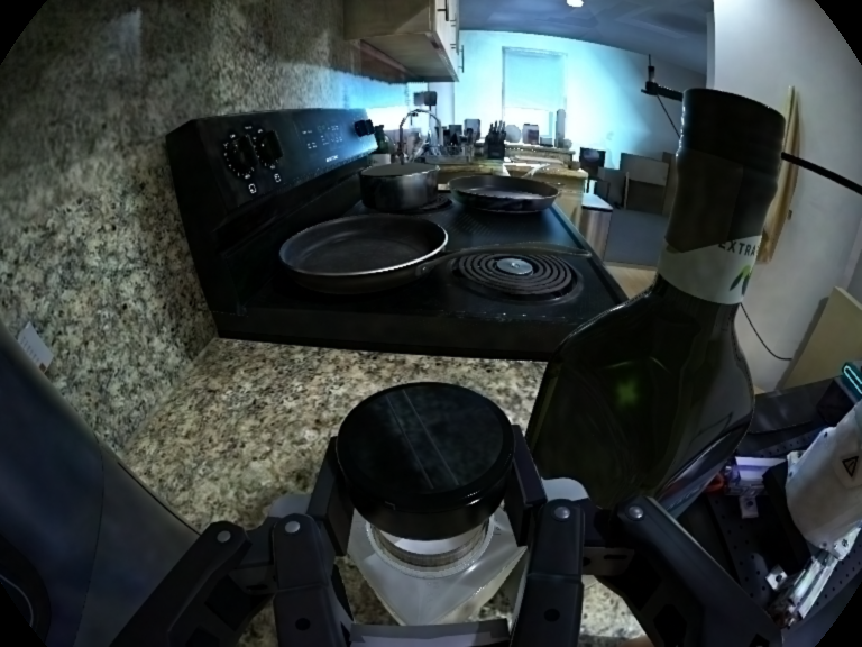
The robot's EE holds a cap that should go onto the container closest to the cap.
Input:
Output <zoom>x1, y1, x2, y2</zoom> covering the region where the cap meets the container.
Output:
<zoom>280, 330, 570, 620</zoom>
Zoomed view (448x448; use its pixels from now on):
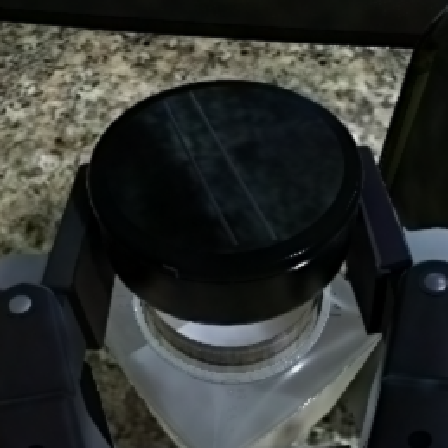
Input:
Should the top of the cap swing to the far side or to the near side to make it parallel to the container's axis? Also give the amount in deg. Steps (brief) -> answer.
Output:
Leading end at (227, 219)
10 mm back along its center line: (225, 189)
If it were straight, that would be at (225, 194)
The difference has a component of 5.2 px to the far side
At about 3.92 px/mm, that's 5.2 / 3.92 = 1.3 mm
Its top leans asin(1.3 / 10) = 7° that way, so its leading end points to the near side
Answer: 7 degrees to the near side
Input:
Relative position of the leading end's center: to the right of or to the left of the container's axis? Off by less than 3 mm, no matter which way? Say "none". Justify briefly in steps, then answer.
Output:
Leading end at (227, 219), container at (230, 263)
Gap along the axis ≈ 23.9 mm
Pushed straight on, it lands at (229, 266)
Its miss has a component of 0.9 px left
Scale that way ≈ 3.94 px/mm
Offset = 0.9 / 3.94 = 0.2 mm
Answer: none
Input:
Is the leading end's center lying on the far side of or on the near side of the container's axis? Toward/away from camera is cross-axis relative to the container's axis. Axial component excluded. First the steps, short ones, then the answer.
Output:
Leading end at (227, 219), container at (230, 263)
Gap along the axis ≈ 23.9 mm
Pushed straight on, it lands at (229, 266)
Its miss has a component of 3.0 px to the near side
Scale that way ≈ 3.38 px/mm
Offset = 3.0 / 3.38 = 0.9 mm
Answer: Near side
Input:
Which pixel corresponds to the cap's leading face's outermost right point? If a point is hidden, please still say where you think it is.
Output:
(349, 210)
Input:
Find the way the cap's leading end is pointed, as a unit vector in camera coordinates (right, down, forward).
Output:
[0.02, 0.90, 0.44]
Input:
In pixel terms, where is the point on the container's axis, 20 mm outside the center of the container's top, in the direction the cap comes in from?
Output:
(228, 224)
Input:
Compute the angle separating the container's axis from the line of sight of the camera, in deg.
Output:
27
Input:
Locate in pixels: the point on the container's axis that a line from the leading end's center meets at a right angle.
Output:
(228, 215)
